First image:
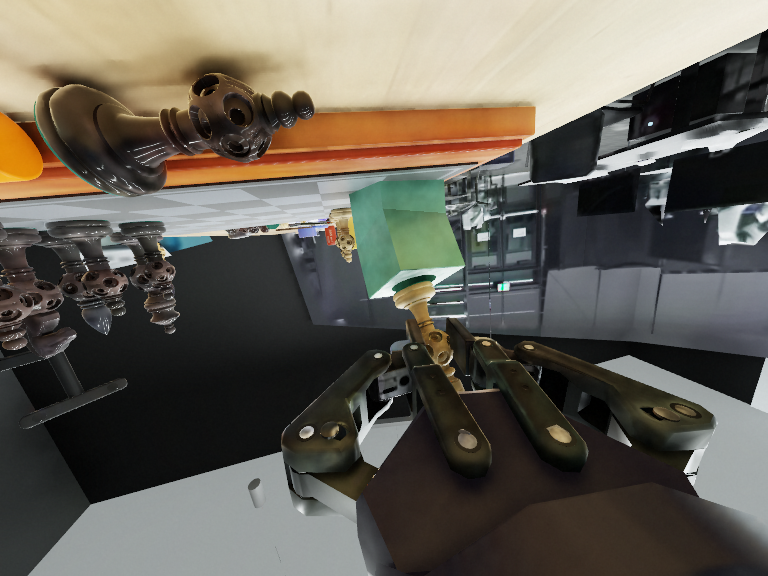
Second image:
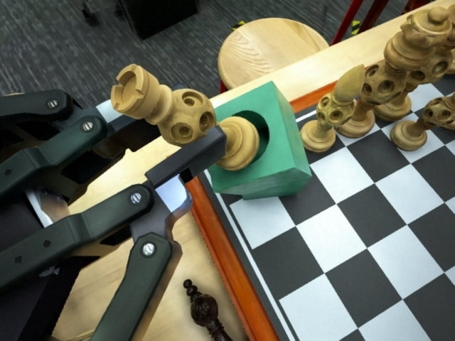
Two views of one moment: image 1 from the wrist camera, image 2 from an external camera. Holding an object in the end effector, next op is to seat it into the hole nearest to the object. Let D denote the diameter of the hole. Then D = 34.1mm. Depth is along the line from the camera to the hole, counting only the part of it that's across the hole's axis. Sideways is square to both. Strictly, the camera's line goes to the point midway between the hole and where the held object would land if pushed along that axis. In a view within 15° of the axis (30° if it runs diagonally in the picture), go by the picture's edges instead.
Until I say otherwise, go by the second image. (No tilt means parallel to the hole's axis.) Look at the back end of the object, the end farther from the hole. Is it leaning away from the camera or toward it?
Away
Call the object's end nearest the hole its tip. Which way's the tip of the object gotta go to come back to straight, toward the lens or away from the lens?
Away
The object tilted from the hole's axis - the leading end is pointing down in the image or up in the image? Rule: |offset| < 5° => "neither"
neither
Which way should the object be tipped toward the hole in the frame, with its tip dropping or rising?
rising
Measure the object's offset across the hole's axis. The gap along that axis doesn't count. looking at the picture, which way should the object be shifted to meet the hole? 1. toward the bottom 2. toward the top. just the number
2
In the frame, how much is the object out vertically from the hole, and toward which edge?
5.3 mm, toward the bottom edge
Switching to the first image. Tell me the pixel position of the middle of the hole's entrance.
(413, 283)
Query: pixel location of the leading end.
(411, 288)
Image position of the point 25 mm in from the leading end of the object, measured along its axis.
(424, 321)
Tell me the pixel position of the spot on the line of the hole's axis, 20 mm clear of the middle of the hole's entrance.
(421, 309)
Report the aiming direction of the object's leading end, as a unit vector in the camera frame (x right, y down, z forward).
[-0.32, -0.91, 0.26]
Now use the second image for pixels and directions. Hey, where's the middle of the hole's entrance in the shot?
(242, 138)
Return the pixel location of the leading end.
(237, 145)
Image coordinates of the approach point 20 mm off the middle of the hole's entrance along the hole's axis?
(225, 129)
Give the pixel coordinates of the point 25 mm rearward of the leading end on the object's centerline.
(212, 132)
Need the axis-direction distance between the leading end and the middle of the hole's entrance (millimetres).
4.4
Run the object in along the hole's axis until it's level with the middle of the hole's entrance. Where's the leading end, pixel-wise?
(240, 147)
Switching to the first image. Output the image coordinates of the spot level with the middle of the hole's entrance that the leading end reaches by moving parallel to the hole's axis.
(410, 283)
